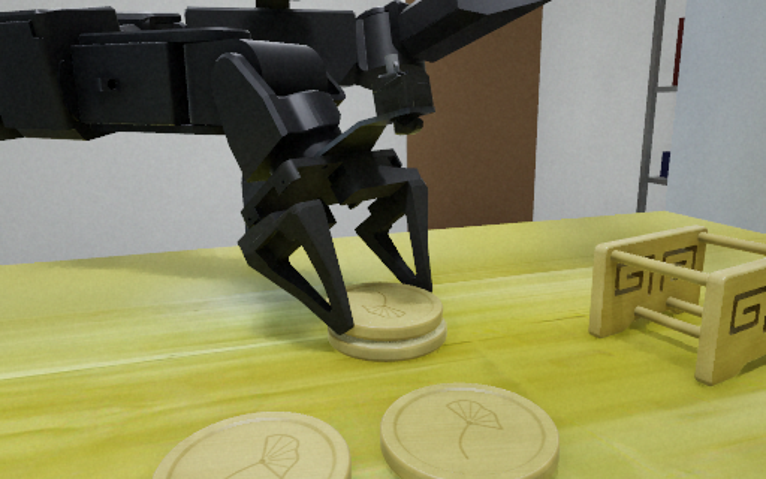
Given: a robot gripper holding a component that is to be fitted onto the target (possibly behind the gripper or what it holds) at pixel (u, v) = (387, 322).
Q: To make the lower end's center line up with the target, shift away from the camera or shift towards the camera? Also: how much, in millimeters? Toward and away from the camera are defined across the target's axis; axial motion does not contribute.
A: Can't tell exactly from this view: probably between 9.0 mm towards and 2.0 mm away. A closer look or another angle would help.
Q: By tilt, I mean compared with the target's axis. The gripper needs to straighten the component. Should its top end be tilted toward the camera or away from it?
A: away
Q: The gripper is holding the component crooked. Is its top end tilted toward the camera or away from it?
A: toward
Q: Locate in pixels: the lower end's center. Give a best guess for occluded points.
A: [383, 315]
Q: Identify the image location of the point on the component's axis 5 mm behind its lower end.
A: [383, 308]
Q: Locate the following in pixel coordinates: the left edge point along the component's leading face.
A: [325, 313]
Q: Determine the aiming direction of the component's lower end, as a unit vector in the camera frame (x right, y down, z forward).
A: [-0.03, 0.96, 0.28]
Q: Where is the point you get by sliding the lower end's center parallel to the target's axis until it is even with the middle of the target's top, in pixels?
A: [383, 319]
